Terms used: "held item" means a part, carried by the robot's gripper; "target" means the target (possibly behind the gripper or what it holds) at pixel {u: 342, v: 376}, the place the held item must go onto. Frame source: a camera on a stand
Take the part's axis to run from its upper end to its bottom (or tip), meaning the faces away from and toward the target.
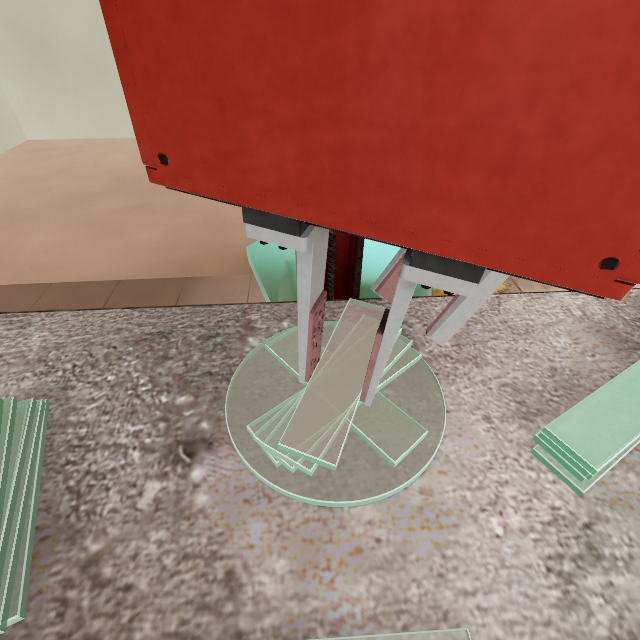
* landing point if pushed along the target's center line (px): [343, 377]

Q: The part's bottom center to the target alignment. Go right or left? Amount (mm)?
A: 0.5 mm left

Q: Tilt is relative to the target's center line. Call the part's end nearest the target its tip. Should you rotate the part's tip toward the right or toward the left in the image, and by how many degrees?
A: Toward the right, 4°
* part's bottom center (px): [343, 369]
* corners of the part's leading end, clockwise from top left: [349, 302], [389, 313], [335, 471], [277, 448]

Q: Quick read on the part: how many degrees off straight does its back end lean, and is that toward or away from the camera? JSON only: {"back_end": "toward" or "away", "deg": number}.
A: {"back_end": "toward", "deg": 2}

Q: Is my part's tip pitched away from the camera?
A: Yes.

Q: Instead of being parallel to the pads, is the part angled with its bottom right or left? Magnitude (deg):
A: Can't tell exactly from this view: probably between 10° left and 20° right. I'd look again from closer, or from another side.
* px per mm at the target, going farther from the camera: 1.3
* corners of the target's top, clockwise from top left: [363, 313], [402, 327], [311, 472], [261, 443]
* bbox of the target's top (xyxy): [261, 313, 402, 472]

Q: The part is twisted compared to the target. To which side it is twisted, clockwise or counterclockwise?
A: Counterclockwise

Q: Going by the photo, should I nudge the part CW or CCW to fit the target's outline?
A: Nudge it 11° CW.
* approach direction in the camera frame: [0.00, 0.75, 0.66]
